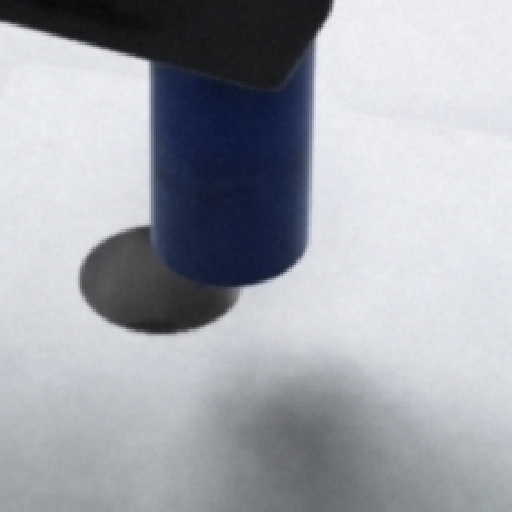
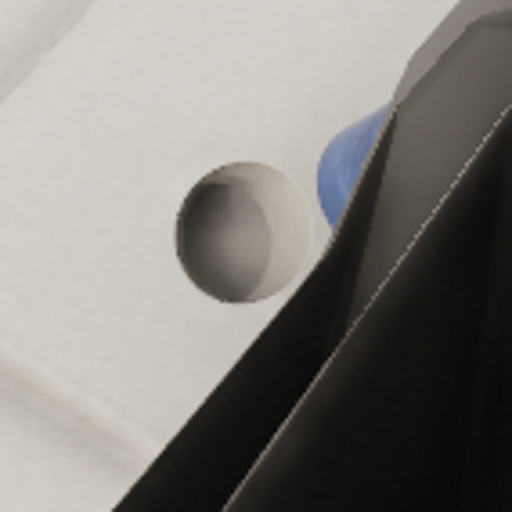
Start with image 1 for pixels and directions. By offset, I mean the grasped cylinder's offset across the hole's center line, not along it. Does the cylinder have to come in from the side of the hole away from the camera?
No

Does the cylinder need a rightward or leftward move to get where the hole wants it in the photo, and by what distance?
Leftward, 6.9 mm
